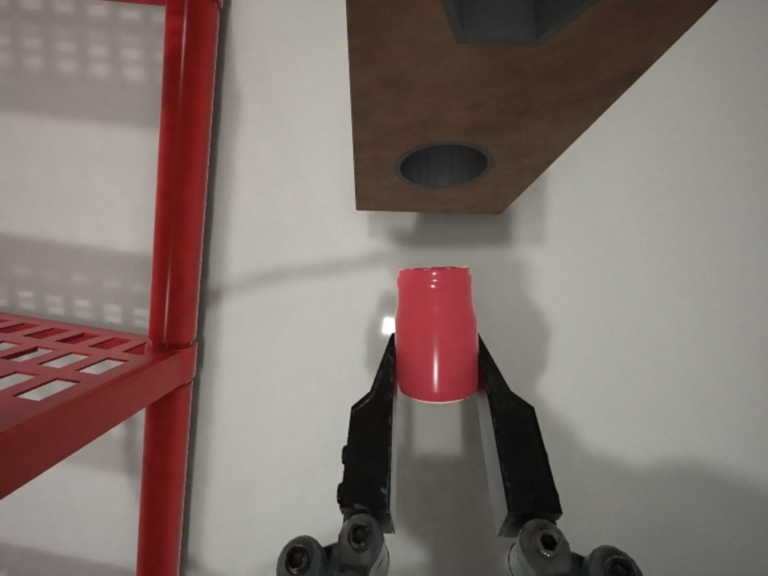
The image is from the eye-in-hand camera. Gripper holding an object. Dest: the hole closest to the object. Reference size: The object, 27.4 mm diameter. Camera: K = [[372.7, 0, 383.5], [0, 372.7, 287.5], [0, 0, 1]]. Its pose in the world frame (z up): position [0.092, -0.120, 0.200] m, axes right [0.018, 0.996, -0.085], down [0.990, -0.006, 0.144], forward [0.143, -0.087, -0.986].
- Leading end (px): (433, 268)
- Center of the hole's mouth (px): (443, 167)
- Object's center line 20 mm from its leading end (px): (435, 327)
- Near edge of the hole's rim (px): (443, 144)
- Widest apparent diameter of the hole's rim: 88 px
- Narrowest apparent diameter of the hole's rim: 41 px
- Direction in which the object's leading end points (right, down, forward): [-0.05, -1.00, -0.08]
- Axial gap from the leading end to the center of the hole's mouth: 3.4 cm
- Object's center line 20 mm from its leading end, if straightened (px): (434, 328)
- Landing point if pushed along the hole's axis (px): (432, 173)
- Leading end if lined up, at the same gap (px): (444, 265)

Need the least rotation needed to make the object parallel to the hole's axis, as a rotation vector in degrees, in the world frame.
[1, -14, -2]

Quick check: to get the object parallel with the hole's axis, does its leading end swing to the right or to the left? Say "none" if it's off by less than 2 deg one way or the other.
none

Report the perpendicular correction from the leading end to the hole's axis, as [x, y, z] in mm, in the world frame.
[-1.1, 3.5, 3.4]

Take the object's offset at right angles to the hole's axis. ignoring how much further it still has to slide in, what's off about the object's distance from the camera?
it's too far

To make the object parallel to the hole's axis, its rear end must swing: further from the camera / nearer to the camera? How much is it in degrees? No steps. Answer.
Nearer, 14 deg

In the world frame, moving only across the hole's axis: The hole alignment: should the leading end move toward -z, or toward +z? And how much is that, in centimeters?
+z, 0.3 cm

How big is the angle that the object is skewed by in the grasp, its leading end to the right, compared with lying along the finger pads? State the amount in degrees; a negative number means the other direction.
-1
